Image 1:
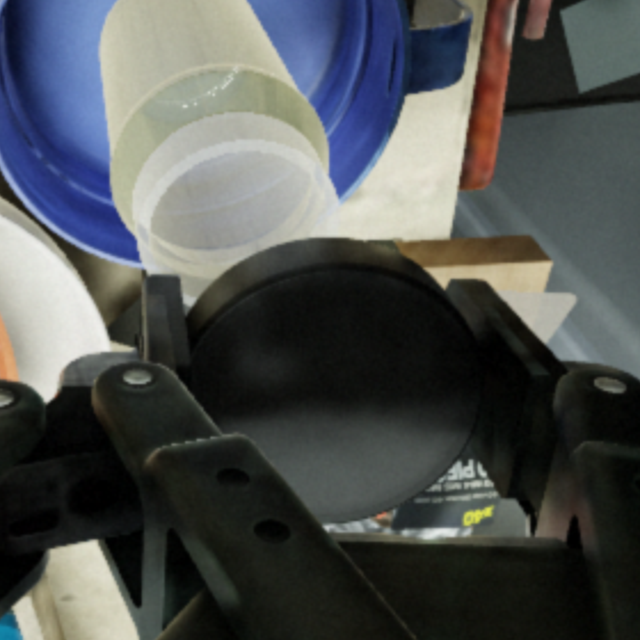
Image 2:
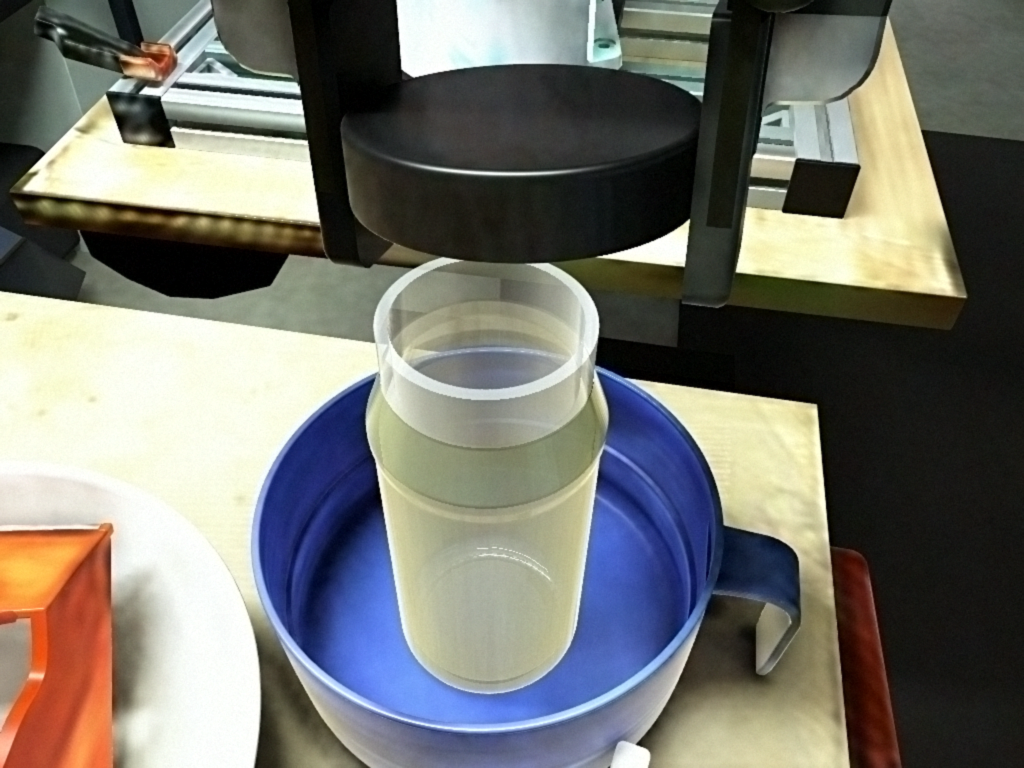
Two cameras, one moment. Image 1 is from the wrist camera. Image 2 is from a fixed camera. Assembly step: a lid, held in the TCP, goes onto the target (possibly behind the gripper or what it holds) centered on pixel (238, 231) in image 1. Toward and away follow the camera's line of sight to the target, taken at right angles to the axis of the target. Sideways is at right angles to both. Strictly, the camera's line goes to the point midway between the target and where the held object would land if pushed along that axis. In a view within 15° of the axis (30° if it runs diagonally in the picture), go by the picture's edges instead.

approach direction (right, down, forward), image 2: [-0.01, 0.70, 0.71]
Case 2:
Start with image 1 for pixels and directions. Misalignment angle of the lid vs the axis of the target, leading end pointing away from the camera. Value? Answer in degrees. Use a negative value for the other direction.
11
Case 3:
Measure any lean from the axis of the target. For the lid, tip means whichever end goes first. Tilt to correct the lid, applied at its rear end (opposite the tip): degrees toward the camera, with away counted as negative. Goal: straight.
-11°
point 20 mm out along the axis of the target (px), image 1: (257, 290)
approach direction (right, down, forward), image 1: [-0.04, -0.57, 0.82]
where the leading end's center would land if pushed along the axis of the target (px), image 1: (276, 262)
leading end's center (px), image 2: (525, 187)
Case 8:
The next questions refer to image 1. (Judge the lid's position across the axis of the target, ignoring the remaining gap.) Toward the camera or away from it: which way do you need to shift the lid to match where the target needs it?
Toward
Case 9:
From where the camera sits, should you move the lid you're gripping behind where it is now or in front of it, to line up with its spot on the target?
In front
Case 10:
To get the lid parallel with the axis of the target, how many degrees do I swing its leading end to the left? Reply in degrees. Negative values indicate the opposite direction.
1
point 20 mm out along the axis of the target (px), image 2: (485, 225)
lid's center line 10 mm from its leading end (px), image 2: (524, 117)
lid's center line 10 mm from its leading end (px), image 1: (326, 401)
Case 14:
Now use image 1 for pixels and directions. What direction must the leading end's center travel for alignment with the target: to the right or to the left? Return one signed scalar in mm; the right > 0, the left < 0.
-5.0
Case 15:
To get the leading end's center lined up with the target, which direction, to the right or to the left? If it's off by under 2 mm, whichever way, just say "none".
left
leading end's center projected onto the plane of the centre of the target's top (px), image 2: (520, 356)
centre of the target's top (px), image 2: (486, 318)
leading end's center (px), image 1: (316, 369)
